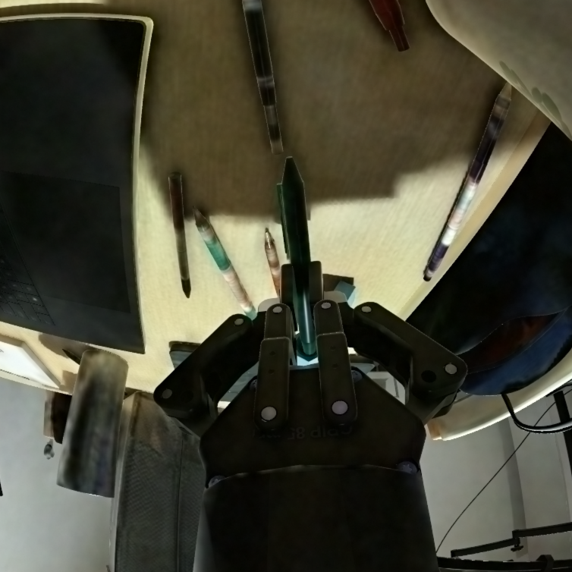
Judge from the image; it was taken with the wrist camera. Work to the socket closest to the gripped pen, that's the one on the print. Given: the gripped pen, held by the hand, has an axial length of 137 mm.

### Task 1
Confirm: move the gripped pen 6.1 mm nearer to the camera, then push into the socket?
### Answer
No. That move goes the wrong way. Swing the gripped pen's back end 17 deg nearer to the camera, pivoting on its leading end. Move the gripped pen 6.1 mm further from the camera. Then push it straight in.
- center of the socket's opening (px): (309, 344)
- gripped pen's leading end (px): (309, 350)
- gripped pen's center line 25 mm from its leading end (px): (307, 325)
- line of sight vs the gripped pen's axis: 42 deg
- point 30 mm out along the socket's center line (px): (306, 324)
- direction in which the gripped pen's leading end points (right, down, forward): [0.10, 0.81, 0.58]
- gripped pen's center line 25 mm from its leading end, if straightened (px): (308, 334)
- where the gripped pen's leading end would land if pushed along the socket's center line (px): (309, 351)
